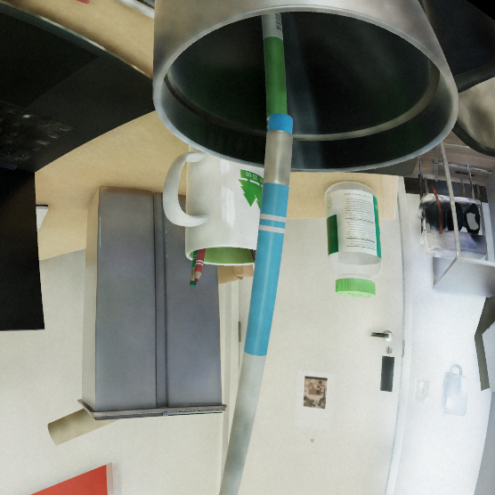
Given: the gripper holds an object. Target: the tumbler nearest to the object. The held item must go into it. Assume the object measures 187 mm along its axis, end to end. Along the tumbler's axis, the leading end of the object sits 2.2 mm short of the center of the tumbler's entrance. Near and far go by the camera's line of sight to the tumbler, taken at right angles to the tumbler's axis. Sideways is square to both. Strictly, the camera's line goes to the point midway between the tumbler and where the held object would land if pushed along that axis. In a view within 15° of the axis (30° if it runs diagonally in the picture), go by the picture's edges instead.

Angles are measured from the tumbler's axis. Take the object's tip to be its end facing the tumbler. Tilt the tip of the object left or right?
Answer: Left
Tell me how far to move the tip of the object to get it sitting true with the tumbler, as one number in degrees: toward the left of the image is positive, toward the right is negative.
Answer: 9°
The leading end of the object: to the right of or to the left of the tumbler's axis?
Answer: Left
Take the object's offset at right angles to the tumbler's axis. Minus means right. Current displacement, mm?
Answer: 7.3 mm
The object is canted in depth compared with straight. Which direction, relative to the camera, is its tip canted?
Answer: Toward the camera
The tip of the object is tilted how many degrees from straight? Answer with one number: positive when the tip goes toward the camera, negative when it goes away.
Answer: +18°
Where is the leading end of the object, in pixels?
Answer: (281, 115)
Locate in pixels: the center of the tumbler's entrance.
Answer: (308, 112)
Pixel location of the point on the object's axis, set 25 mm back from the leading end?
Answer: (274, 201)
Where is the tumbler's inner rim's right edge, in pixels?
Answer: (447, 127)
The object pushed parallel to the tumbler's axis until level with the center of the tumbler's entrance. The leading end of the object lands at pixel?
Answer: (280, 109)
